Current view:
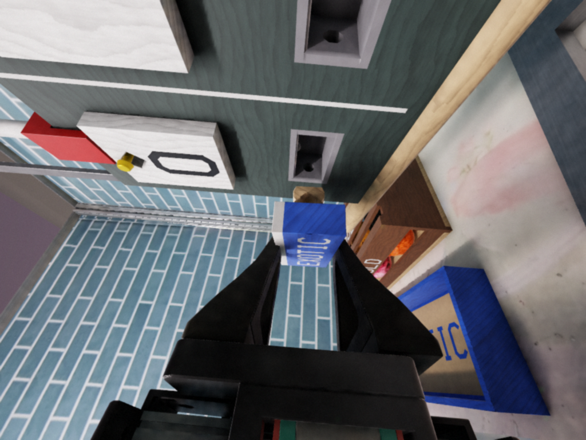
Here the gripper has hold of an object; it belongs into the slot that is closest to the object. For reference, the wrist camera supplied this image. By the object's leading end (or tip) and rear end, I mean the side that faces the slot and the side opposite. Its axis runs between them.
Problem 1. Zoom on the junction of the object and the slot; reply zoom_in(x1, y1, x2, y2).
zoom_in(200, 100, 420, 320)
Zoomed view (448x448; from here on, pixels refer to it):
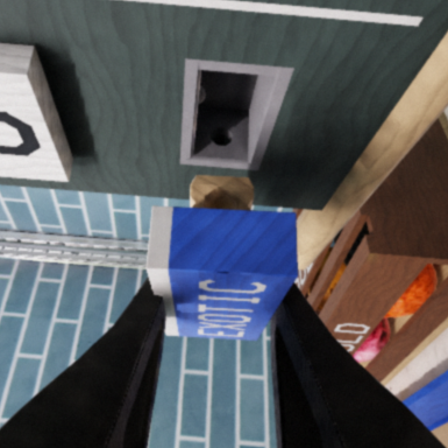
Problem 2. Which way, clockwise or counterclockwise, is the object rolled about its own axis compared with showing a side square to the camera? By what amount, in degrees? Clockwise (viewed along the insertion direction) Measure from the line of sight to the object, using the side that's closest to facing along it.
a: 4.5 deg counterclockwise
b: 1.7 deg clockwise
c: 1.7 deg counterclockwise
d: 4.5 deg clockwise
b
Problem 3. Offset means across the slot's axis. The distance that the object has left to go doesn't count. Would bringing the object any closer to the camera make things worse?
No
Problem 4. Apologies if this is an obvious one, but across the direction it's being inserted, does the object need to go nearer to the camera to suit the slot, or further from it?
nearer
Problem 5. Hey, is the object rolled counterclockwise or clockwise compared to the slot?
Counterclockwise
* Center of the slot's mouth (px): (227, 123)
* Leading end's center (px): (219, 205)
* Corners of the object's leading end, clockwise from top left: (194, 173), (250, 175), (239, 230), (194, 228)
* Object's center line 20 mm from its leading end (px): (217, 262)
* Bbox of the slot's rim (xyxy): [191, 71, 275, 163]
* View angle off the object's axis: 62.6 deg
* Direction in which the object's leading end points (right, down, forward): [0.06, -0.92, 0.38]
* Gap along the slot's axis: 18.8 mm
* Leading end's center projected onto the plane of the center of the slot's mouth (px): (221, 156)
